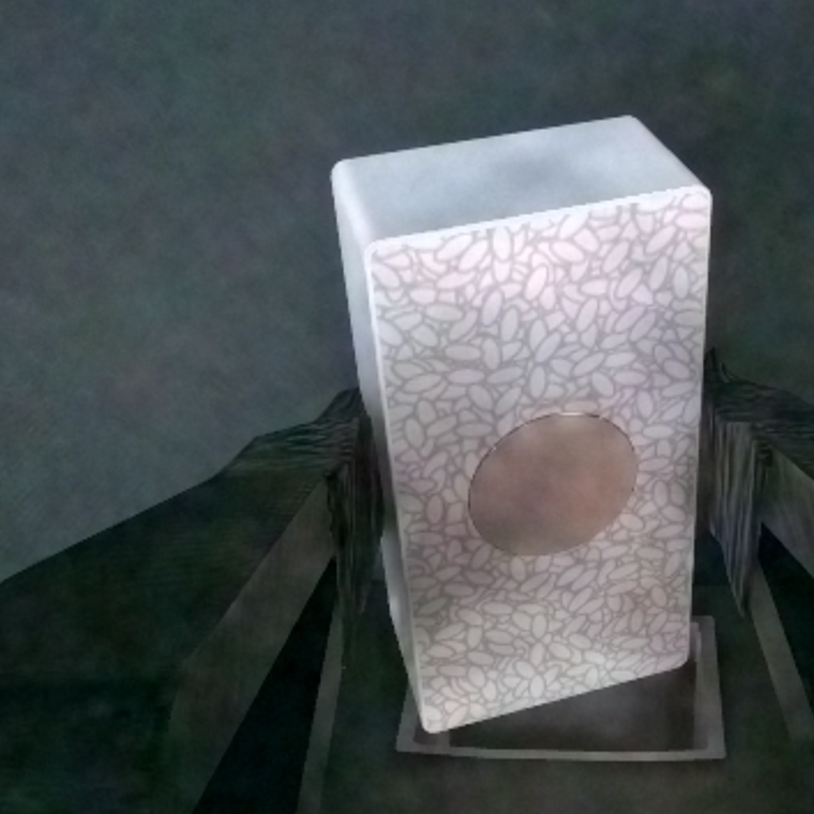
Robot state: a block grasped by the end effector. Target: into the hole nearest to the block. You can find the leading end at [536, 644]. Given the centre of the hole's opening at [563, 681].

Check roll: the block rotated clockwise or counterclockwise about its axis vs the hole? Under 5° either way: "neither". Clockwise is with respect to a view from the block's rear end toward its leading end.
Counterclockwise
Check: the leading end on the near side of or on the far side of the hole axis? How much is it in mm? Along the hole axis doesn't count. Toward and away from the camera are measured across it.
3 mm to the far side
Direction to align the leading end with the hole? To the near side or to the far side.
Near side
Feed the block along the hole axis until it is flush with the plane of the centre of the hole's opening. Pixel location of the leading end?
[538, 667]
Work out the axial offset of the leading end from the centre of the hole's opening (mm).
4
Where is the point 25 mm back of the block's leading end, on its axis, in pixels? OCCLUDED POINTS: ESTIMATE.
[529, 502]
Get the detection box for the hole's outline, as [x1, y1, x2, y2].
[411, 617, 708, 754]
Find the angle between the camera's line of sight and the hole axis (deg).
43
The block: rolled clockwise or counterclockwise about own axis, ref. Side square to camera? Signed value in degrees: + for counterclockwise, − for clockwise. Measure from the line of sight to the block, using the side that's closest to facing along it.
15
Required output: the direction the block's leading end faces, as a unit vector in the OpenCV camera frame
[0.03, 0.85, 0.53]
